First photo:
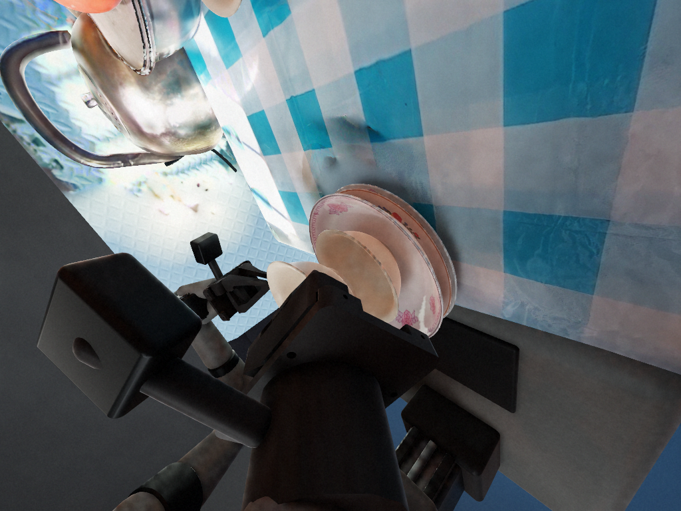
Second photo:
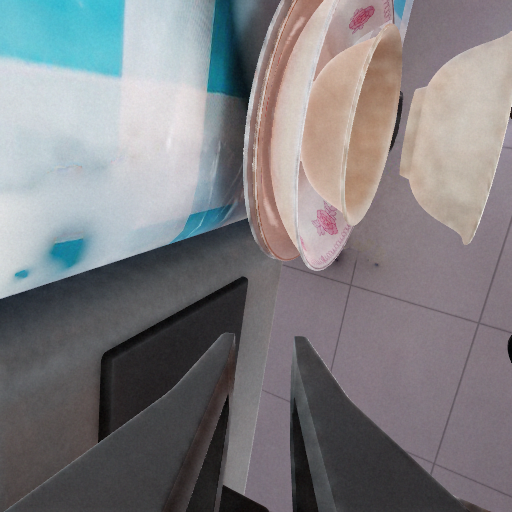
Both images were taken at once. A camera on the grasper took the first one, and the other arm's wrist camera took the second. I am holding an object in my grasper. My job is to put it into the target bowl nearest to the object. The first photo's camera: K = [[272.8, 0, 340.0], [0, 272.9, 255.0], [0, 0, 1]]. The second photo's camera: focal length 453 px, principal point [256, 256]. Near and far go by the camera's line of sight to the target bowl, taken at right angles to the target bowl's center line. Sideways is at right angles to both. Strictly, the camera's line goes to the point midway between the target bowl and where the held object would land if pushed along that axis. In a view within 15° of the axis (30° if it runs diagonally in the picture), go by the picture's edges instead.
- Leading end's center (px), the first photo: [338, 287]
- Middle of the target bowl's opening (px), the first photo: [352, 278]
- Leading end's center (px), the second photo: [408, 133]

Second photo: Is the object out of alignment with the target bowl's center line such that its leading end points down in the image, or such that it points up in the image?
Down

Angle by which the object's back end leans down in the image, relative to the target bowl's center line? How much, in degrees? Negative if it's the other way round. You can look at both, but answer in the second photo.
-3
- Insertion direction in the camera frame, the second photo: [-0.89, -0.26, 0.39]
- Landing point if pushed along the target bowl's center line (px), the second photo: [375, 128]
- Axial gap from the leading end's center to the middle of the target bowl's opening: 19.2 mm

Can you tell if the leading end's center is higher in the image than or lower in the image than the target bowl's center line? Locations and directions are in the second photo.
Higher

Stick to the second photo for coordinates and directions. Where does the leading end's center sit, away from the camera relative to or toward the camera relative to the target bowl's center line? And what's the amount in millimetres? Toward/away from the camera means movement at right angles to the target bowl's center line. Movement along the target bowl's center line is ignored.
Toward, 1.3 mm

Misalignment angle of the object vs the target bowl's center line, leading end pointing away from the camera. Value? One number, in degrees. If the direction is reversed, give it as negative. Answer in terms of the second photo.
-5
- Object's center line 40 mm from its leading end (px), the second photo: [483, 140]
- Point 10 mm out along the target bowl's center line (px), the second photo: [392, 132]
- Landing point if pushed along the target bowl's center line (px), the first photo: [351, 277]
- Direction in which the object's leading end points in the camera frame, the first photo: [0.67, -0.51, 0.54]
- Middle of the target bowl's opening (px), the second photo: [375, 130]
